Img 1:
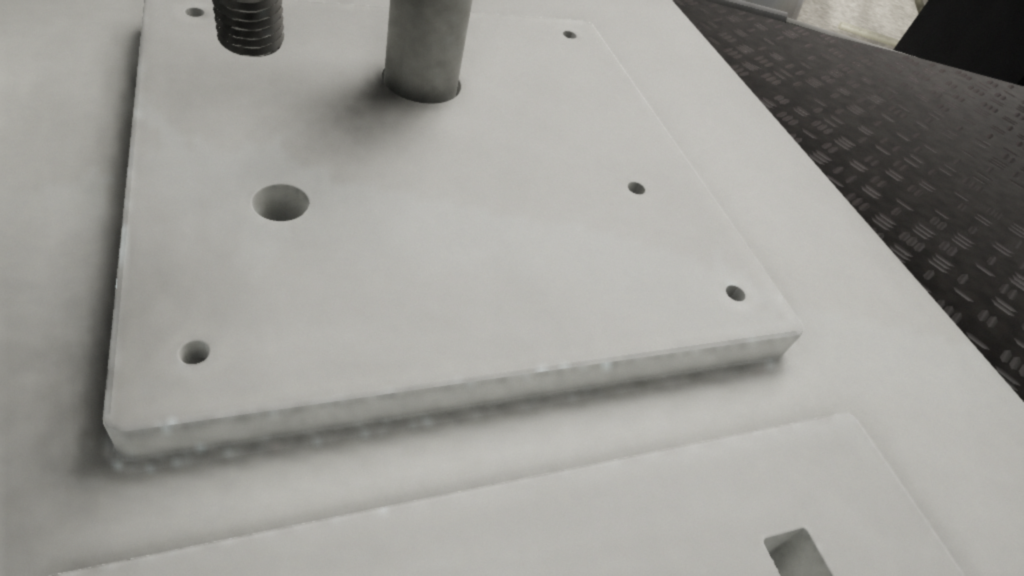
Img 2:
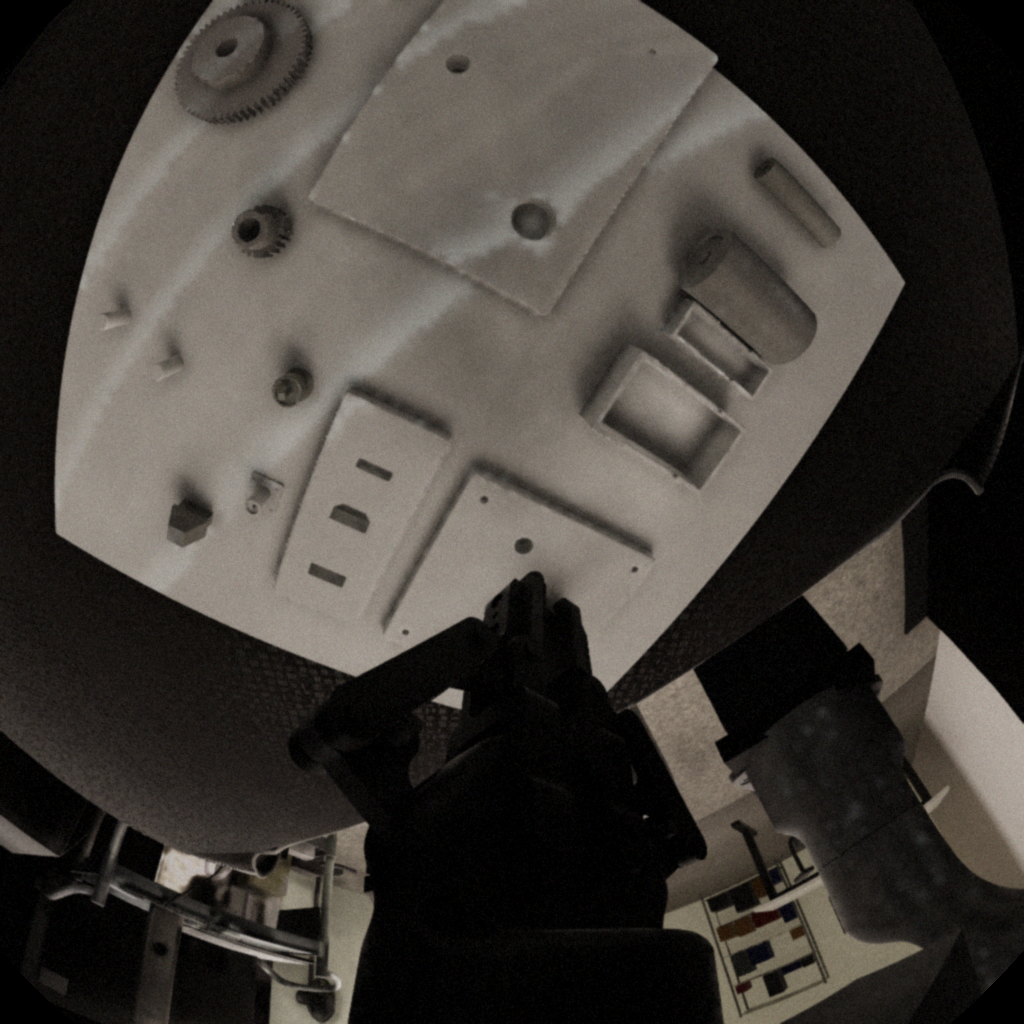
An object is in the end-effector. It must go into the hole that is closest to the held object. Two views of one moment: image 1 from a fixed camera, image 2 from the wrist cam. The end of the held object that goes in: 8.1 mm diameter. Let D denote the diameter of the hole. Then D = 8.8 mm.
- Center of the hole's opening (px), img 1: (280, 201)
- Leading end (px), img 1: (251, 39)
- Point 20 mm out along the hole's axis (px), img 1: (273, 99)
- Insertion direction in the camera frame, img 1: [-0.22, 0.64, 0.73]
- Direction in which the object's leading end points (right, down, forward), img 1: [-0.24, 0.54, 0.80]
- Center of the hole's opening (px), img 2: (523, 546)
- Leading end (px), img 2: (534, 578)
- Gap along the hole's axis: 0.0298 m
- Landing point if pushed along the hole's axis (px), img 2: (524, 541)
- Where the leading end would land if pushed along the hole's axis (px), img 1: (266, 205)

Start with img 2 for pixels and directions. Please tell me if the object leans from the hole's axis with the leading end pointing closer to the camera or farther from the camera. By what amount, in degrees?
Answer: Farther, 5 degrees

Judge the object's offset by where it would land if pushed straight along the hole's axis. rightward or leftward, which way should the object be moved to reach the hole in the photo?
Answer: leftward

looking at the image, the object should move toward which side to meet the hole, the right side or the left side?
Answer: the left side

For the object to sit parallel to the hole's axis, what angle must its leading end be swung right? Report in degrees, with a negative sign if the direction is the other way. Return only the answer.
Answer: -5

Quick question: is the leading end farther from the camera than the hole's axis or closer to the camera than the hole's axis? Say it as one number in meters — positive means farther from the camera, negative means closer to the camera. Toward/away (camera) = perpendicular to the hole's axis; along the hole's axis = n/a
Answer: -0.0022

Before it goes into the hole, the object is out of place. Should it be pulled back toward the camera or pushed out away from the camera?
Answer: Pushed out
